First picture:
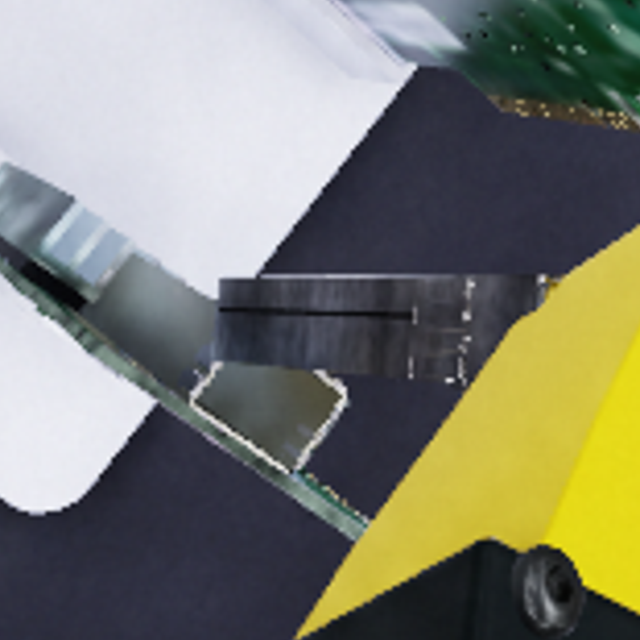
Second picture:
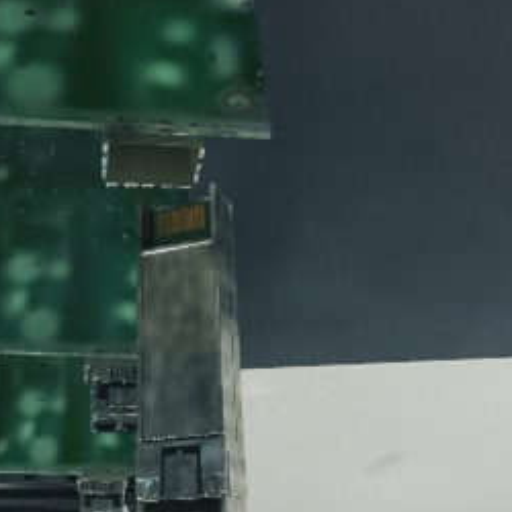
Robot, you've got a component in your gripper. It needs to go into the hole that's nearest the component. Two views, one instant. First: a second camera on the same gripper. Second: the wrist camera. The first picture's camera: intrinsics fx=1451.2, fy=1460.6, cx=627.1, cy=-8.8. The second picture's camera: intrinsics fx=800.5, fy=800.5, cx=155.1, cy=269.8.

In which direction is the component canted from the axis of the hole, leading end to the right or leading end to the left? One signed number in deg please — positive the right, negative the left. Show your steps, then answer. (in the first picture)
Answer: Leading end at [271, 321]
30 mm back along its center line: [421, 328]
If it were straight, that would be at [387, 387]
The difference has a component of 37.0 px to the right
At about 10.36 px/mm, that's 37.0 / 10.36 = 3.6 mm
Its tail end leans asin(3.6 / 30) = 7° that way, so its leading end points to the left
Answer: -7

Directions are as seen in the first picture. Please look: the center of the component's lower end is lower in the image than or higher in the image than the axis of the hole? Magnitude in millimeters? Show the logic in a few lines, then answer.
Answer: Leading end at [271, 321], hole at [270, 399]
Gap along the axis ≈ 1.3 mm
Pushed straight in, it lands at [267, 319]
Its miss has a component of 80.3 px toward the top of the picture
Scale that way ≈ 9.39 px/mm
Offset = 80.3 / 9.39 = 8.6 mm
Answer: 8.6 mm higher

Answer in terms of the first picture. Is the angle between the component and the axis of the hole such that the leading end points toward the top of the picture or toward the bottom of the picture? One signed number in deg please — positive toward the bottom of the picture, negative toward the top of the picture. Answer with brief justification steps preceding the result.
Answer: Leading end at [271, 321]
30 mm back along its center line: [421, 328]
If it were straight, that would be at [387, 387]
The difference has a component of 51.7 px toward the top of the picture
At about 11.19 px/mm, that's 51.7 / 11.19 = 4.6 mm
Its tail end leans asin(4.6 / 30) = 9° that way, so its leading end points toward the bottom of the picture
Answer: 9

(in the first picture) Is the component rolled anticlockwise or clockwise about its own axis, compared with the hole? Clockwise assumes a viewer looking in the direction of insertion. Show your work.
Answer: Across its leading end, its midline runs from [266, 363] to [275, 281]
Matched to the hole, that would run from [248, 356] to [293, 287]
So it's rolled about 30° anticlockwise
Answer: Anticlockwise

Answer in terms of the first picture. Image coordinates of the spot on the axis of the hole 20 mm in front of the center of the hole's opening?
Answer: [342, 449]

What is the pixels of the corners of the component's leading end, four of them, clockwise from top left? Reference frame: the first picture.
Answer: [215, 276], [332, 285], [324, 365], [205, 360]

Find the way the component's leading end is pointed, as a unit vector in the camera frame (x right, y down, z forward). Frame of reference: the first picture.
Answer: [-0.64, 0.15, 0.75]

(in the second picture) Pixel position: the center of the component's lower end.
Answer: [184, 197]

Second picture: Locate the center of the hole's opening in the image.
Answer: [151, 164]

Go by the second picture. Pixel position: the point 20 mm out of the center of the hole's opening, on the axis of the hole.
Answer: [154, 271]

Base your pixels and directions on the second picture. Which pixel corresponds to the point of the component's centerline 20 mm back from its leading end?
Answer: [187, 314]

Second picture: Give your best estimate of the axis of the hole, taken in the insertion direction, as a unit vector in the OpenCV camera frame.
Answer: [-0.02, -0.84, 0.55]

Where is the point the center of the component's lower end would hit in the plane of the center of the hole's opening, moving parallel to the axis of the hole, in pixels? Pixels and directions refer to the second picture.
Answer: [183, 191]
